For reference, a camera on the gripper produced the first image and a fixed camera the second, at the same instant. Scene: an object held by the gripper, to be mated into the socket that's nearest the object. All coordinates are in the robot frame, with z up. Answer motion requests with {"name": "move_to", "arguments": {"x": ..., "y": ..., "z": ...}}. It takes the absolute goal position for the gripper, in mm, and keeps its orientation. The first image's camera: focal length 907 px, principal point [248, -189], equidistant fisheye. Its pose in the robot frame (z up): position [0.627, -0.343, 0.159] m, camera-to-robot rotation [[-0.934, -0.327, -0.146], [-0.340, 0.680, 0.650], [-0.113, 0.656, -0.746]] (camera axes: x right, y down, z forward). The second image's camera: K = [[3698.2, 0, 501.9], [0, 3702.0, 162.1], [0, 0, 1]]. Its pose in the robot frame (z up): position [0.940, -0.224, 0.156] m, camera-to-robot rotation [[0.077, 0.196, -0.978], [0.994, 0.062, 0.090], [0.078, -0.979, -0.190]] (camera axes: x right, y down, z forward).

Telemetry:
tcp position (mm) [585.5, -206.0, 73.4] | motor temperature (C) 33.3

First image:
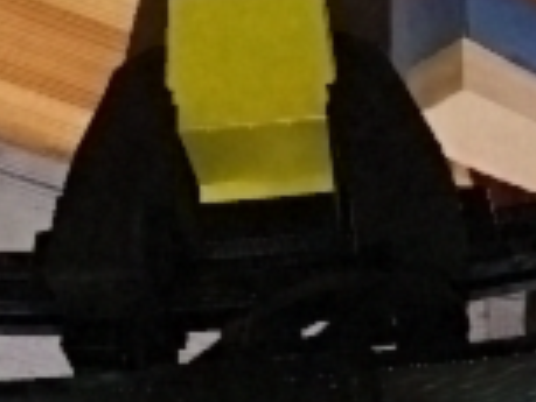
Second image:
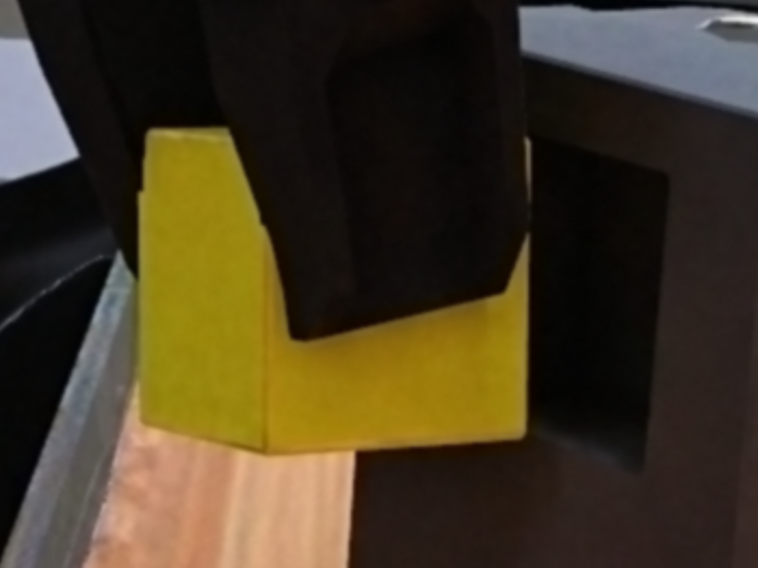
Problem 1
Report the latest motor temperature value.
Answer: 33.3 C
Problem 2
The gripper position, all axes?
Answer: [585.5, -206.0, 73.4]
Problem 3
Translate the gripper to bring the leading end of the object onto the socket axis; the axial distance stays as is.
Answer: {"name": "move_to", "arguments": {"x": 592.9, "y": -200.8, "z": 73.1}}
